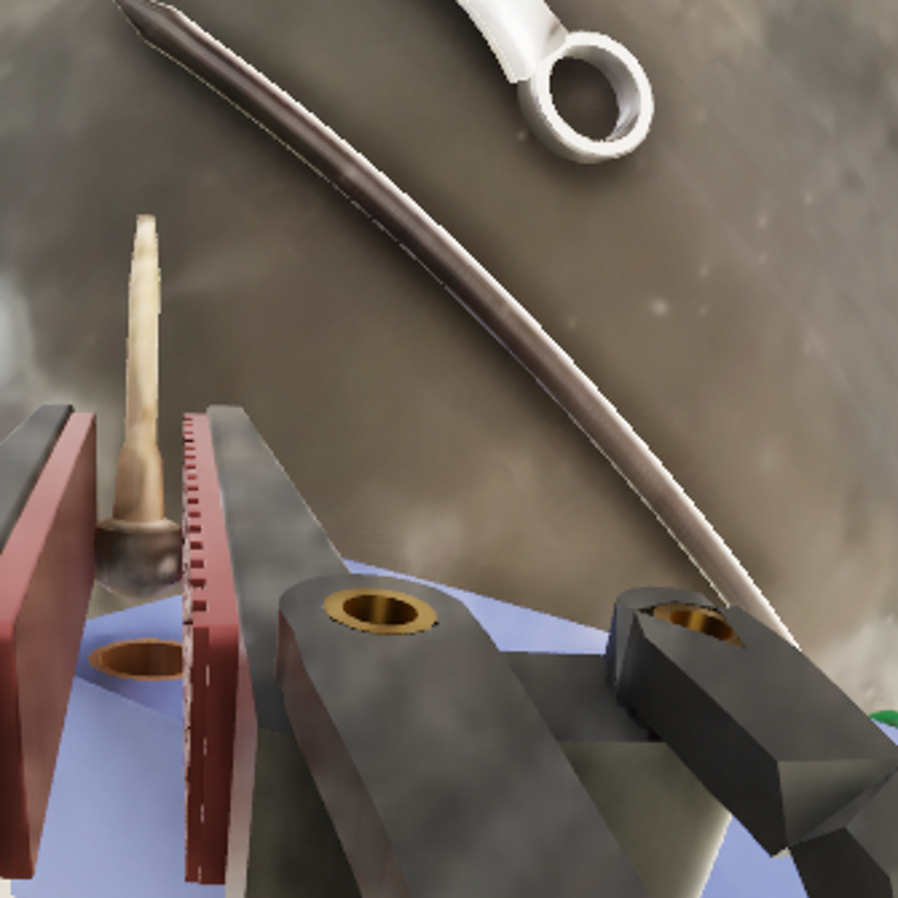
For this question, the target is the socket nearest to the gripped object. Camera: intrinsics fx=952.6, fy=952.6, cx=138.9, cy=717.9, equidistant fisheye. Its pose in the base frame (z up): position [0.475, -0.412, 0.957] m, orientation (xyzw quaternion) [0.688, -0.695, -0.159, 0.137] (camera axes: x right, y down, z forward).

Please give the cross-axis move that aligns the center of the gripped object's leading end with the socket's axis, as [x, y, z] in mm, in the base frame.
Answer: [-0.1, -2.1, 2.7]

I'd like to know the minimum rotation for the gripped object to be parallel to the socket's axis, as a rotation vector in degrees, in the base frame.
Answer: [0, -1, 1]

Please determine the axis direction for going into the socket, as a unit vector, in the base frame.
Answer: [-1.00, 0.03, 0.00]

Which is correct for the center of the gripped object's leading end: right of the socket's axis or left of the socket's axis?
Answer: left

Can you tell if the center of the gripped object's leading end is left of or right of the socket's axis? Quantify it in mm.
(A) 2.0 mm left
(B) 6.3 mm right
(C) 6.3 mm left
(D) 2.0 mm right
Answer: A

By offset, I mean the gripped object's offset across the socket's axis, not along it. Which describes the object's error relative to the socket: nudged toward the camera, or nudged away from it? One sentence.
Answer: It's nudged away from the camera.

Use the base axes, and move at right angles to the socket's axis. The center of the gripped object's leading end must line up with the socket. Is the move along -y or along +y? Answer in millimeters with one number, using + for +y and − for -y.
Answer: -2.1

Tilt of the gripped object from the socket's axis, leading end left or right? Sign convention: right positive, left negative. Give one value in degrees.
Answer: -1

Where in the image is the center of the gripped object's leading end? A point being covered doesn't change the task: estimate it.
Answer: (136, 591)

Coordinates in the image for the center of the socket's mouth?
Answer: (150, 658)

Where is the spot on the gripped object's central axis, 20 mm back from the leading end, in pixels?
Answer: (140, 443)

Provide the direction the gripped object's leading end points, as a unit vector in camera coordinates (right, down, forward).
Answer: [-0.03, 0.92, 0.40]

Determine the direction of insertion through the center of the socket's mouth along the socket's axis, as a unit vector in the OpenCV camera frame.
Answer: [-0.02, 0.91, 0.41]

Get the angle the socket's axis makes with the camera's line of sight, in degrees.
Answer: 69

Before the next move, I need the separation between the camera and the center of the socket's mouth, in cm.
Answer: 12.8 cm

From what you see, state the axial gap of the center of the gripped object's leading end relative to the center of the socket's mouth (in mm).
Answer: 8.6

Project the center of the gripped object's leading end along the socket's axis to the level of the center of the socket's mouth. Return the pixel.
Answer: (135, 651)

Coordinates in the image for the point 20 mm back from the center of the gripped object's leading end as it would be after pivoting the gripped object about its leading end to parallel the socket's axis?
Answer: (139, 443)
